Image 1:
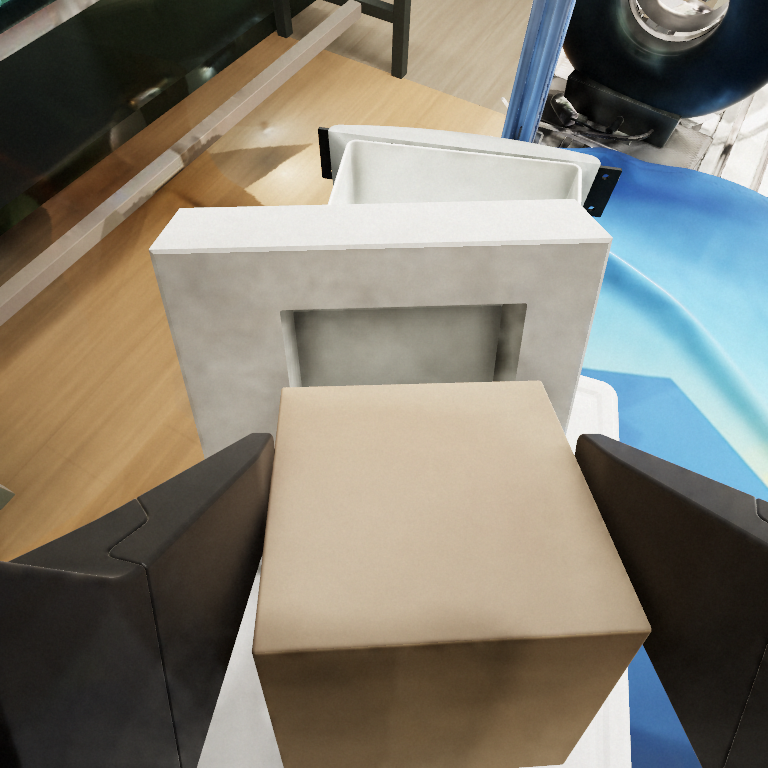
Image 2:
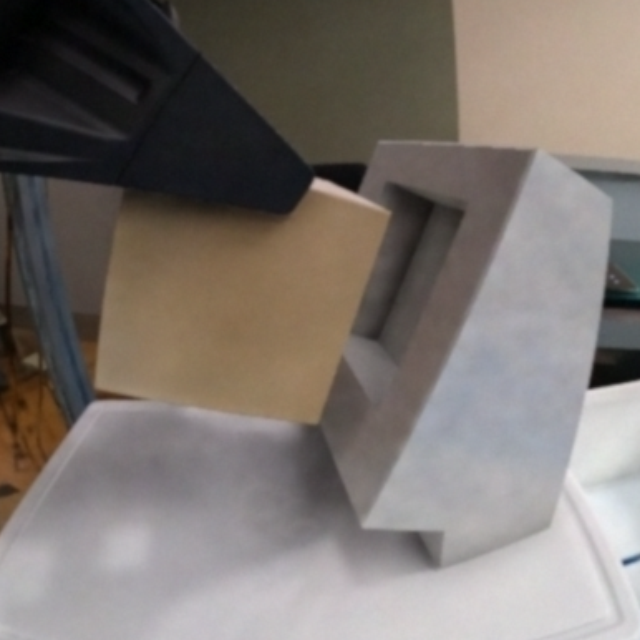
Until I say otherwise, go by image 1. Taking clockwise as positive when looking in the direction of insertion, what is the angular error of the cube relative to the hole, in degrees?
2°
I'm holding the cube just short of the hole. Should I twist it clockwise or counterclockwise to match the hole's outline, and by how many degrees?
Counterclockwise, 2 degrees.
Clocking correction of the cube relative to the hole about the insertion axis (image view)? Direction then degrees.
CCW 2 deg
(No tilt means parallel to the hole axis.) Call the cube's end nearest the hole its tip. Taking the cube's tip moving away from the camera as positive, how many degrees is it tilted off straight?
-4°
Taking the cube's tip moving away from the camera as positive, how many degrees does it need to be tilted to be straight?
4°
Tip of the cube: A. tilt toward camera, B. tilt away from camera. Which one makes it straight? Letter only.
B
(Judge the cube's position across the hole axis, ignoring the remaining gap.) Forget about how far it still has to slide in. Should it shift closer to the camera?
Yes
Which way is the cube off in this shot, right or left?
It's off to the left.
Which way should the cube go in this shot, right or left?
It should go right.
